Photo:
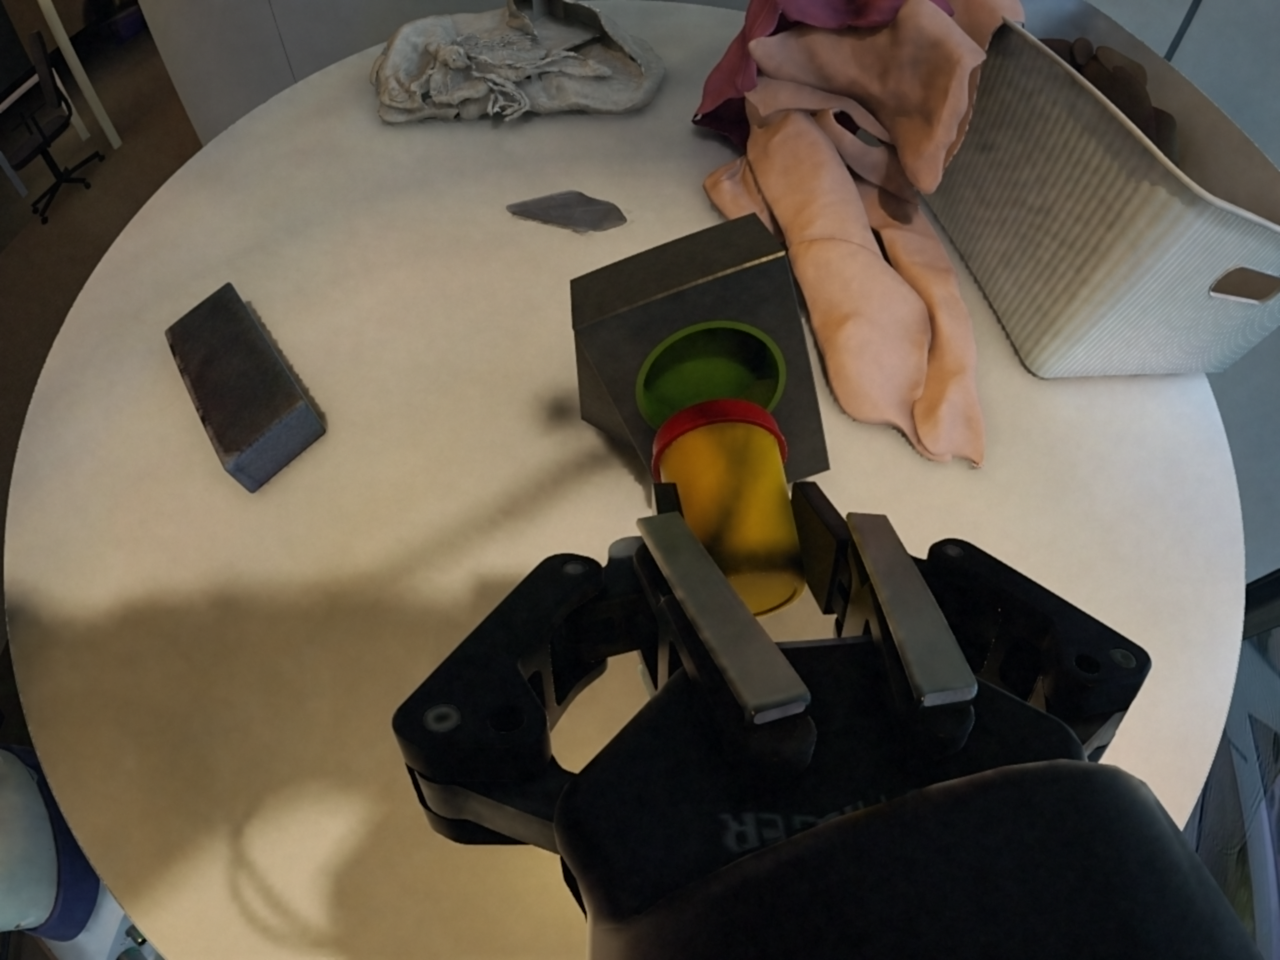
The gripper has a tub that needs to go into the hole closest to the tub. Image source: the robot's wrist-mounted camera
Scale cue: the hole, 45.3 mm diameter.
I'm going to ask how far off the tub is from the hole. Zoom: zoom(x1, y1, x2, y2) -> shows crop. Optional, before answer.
zoom(580, 300, 1010, 730)
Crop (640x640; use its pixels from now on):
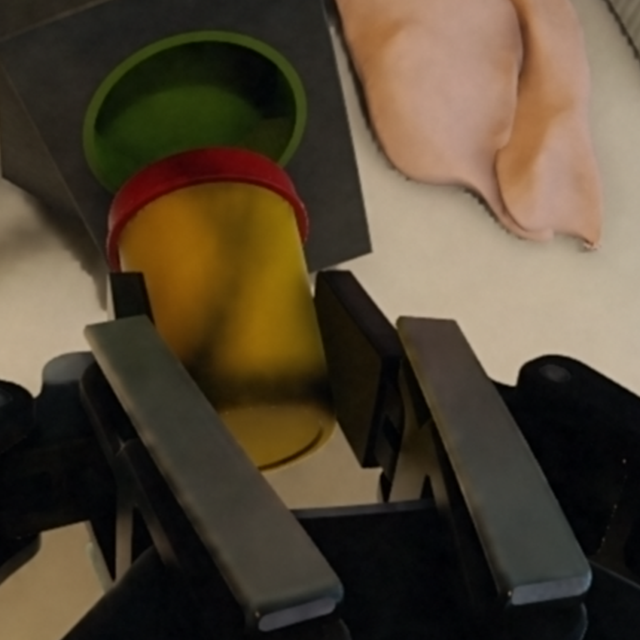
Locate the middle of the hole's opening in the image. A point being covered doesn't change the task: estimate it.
[196, 129]
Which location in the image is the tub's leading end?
[202, 210]
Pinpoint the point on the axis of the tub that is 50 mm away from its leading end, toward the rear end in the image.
[239, 411]
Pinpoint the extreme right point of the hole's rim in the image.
[295, 98]
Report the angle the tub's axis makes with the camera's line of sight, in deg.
51 degrees
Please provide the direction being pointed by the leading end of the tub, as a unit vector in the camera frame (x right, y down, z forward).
[-0.07, -0.80, 0.59]
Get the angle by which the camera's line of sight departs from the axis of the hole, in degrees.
39 degrees
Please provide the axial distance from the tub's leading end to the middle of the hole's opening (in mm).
8.4 mm
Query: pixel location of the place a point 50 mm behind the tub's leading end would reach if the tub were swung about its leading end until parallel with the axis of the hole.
[256, 392]
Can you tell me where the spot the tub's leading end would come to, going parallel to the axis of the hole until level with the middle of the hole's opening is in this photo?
[194, 186]
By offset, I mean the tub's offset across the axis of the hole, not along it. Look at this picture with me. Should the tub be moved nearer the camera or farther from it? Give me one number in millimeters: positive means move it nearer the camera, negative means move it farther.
+15.7 mm
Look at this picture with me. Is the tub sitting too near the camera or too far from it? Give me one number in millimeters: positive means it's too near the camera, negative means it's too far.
-15.7 mm
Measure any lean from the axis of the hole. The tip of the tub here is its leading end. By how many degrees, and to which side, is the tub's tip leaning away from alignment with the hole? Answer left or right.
5 degrees, right
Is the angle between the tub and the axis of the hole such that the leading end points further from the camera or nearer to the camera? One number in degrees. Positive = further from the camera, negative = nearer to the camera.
-6
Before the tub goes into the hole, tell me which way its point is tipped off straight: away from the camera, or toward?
Toward
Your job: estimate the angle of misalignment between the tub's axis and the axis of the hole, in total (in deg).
8 degrees
